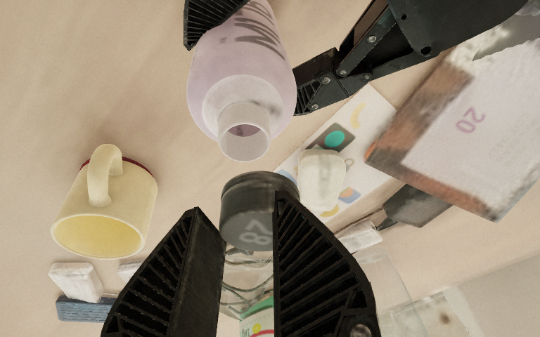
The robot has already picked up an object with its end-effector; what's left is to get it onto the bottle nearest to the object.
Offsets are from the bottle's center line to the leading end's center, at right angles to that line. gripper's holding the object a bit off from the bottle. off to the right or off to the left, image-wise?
to the right
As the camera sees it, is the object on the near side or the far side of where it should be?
the far side
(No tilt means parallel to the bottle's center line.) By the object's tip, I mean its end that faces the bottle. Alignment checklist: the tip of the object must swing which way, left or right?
left
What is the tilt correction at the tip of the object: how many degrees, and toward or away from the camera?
4° away from the camera
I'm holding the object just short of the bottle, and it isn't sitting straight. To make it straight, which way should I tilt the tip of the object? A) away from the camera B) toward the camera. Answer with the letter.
A
